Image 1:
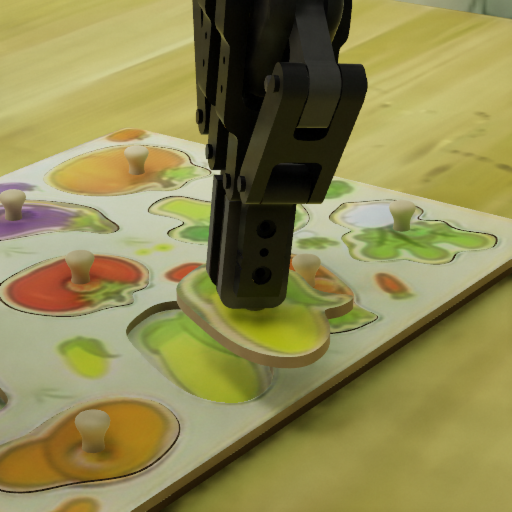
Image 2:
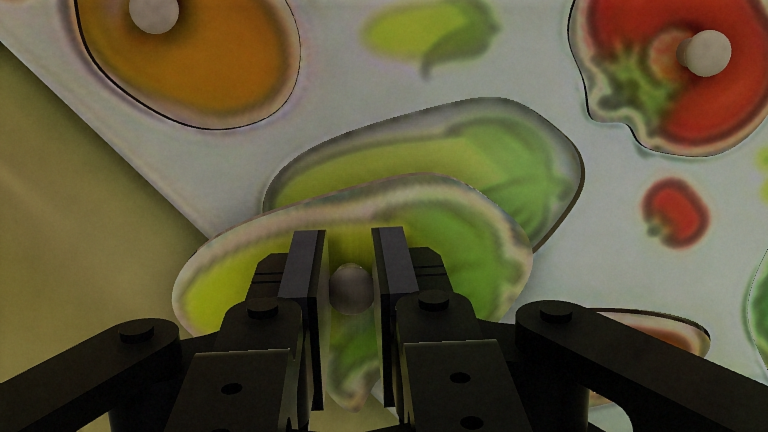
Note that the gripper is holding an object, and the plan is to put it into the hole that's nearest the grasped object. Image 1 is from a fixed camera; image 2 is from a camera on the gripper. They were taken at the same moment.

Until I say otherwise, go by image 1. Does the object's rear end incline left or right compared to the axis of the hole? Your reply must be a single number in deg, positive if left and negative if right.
+1
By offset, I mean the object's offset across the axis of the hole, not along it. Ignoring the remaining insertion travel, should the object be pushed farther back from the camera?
Yes.
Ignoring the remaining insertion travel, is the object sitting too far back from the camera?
No.
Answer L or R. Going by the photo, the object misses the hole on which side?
R
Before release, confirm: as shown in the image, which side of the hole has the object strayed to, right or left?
Right
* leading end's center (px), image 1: (261, 313)
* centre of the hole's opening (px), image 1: (207, 346)
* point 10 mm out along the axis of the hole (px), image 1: (207, 320)
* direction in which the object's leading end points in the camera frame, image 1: [0.01, 0.92, 0.38]
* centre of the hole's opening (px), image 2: (429, 200)
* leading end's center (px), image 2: (359, 282)
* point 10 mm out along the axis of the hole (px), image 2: (434, 210)
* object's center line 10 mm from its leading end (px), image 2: (360, 296)
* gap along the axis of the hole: 20 mm
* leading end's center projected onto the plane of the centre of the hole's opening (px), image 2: (356, 257)
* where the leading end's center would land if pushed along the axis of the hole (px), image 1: (260, 367)
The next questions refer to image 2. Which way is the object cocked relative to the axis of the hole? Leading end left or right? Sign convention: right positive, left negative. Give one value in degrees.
-1
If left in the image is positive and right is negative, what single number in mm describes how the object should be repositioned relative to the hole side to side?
-22 mm
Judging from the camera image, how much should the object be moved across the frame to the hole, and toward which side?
22 mm toward the right
